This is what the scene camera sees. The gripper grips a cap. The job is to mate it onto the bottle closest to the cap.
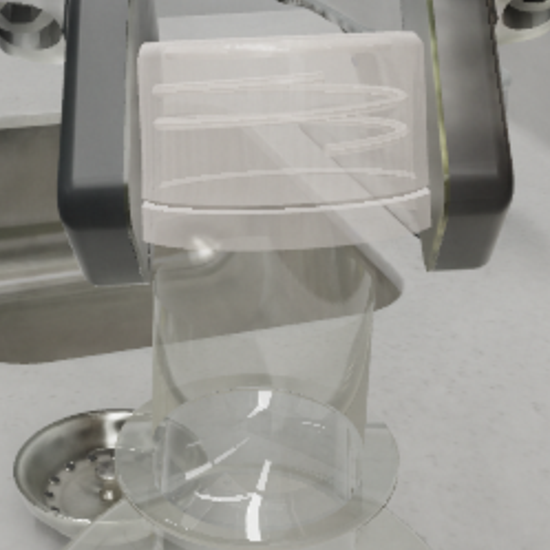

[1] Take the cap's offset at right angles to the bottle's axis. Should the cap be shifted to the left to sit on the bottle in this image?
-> Yes

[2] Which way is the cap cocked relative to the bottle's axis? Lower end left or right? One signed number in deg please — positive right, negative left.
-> 5

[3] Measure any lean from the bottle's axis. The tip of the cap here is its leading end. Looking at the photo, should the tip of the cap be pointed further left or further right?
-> It should be pointed further left.

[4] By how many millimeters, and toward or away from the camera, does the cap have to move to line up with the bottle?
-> 0.7 mm toward the camera.

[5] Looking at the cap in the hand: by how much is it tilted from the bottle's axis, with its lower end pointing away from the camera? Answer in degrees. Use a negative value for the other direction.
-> -16

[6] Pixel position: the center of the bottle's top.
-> (258, 437)

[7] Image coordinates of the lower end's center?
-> (286, 224)

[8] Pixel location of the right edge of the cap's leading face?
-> (434, 218)

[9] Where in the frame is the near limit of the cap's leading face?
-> (282, 250)

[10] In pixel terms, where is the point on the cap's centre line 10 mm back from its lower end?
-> (281, 128)

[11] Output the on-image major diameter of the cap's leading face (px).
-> 298

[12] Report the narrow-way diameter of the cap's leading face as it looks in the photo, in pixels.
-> 45

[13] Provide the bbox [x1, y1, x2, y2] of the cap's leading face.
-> [136, 203, 434, 250]

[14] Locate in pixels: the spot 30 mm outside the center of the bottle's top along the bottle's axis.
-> (268, 184)

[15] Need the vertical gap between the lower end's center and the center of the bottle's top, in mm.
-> 25.2

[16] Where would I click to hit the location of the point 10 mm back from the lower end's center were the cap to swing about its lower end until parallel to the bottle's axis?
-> (290, 134)
